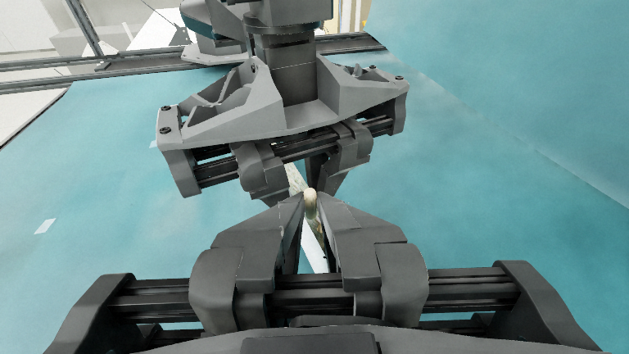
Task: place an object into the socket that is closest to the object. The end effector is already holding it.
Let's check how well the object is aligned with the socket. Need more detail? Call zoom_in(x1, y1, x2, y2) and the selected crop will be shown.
zoom_in(260, 170, 360, 270)
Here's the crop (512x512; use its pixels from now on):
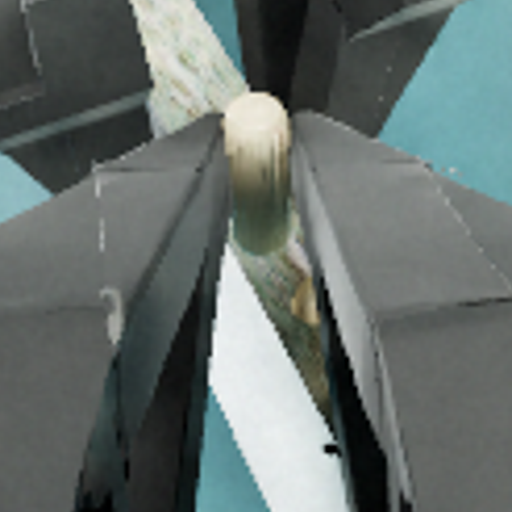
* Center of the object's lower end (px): x=262, y=240
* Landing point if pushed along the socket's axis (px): x=264, y=286
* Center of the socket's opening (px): x=320, y=299
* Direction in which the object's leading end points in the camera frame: [0.03, 0.74, 0.67]
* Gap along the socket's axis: 9.8 mm
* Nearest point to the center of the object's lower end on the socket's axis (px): x=320, y=253
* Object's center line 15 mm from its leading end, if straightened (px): x=258, y=162

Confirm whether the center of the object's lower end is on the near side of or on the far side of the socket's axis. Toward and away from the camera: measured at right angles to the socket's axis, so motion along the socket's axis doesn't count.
Far side

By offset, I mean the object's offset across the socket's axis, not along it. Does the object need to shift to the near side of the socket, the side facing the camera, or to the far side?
near
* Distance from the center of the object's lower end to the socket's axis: 8.1 mm
